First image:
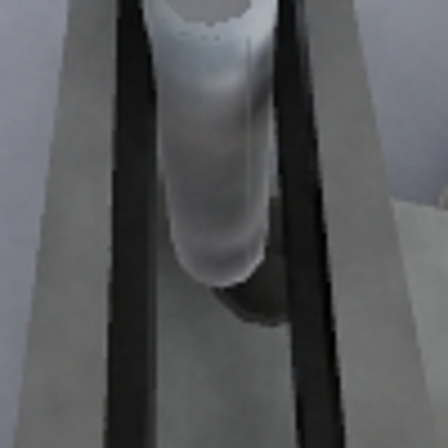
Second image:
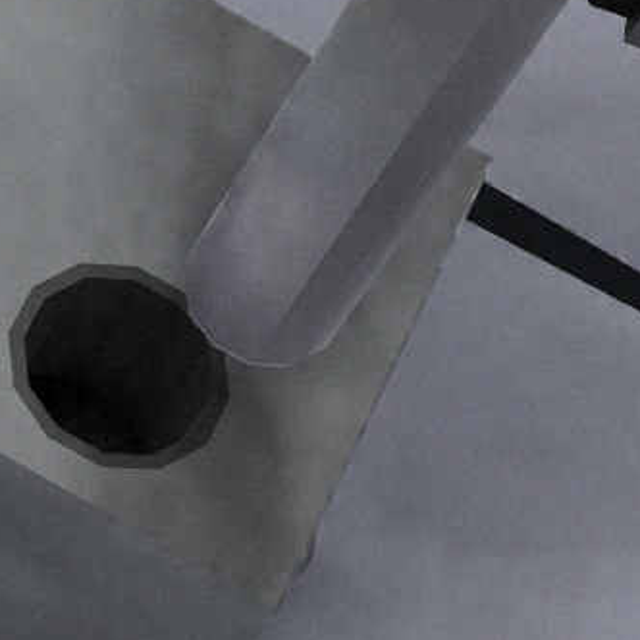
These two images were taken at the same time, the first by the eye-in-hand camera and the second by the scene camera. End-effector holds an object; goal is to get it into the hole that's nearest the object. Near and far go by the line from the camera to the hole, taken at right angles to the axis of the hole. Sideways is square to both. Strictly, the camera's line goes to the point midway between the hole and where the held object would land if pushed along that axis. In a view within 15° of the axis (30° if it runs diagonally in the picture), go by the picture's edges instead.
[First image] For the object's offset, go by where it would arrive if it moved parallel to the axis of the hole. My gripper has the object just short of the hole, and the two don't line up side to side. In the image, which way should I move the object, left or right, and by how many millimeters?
Right, 6.3 mm

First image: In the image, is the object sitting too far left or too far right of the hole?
Left

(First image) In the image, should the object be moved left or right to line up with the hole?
Right

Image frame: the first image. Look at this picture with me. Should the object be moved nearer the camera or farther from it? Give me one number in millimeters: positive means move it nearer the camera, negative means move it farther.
-2.3 mm

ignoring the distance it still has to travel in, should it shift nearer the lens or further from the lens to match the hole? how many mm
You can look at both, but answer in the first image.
further from the lens, 2.3 mm

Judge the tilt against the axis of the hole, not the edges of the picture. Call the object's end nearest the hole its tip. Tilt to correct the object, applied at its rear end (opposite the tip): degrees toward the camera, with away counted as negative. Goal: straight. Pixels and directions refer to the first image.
-5°

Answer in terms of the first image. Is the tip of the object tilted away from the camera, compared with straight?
Yes

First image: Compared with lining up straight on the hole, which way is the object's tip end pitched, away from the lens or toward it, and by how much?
Away from the lens, 5°
